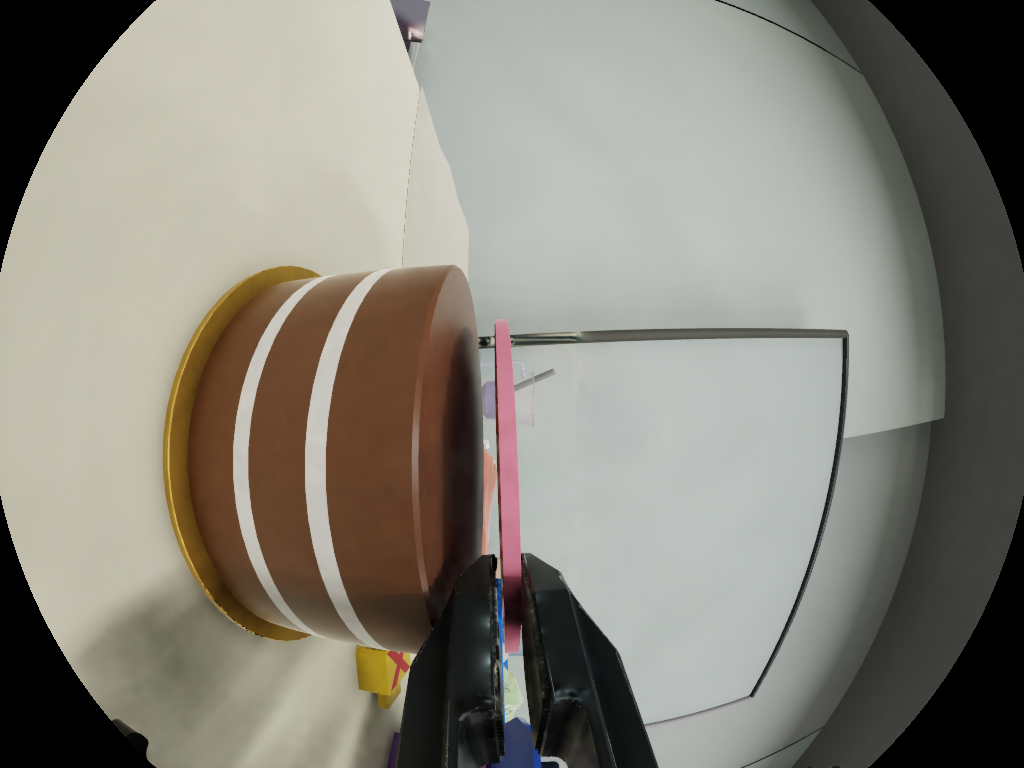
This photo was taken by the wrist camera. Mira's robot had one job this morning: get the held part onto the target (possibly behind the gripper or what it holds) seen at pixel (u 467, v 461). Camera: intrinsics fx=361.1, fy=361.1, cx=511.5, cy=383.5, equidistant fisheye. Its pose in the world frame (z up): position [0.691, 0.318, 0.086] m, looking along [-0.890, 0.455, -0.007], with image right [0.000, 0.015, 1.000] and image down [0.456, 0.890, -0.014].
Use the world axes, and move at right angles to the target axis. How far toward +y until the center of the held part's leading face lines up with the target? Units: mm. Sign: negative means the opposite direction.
-10.2
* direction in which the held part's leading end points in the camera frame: [-1.00, 0.02, -0.05]
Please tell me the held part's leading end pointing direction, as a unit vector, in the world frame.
[0.06, -0.02, -1.00]
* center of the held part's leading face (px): [498, 486]
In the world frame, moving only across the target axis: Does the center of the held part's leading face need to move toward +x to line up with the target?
no
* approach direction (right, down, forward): [-1.00, 0.01, 0.01]
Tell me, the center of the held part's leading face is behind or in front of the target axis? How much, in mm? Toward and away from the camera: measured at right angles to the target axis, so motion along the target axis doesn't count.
Hard to tell from this view: probably between 2.0 mm in front and 10.0 mm behind. I'd look again from closer, or from another side.
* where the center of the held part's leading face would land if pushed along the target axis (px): [469, 486]
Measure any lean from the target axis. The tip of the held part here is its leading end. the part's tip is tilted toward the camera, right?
yes
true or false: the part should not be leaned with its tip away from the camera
false
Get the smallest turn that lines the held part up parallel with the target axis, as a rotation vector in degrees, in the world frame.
[1, 3, 0]
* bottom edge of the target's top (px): [470, 637]
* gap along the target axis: 11.1 mm
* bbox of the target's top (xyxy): [417, 264, 483, 657]
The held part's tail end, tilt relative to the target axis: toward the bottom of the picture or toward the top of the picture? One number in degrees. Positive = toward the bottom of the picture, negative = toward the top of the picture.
-1
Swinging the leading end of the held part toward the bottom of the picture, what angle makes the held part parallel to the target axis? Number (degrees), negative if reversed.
-1
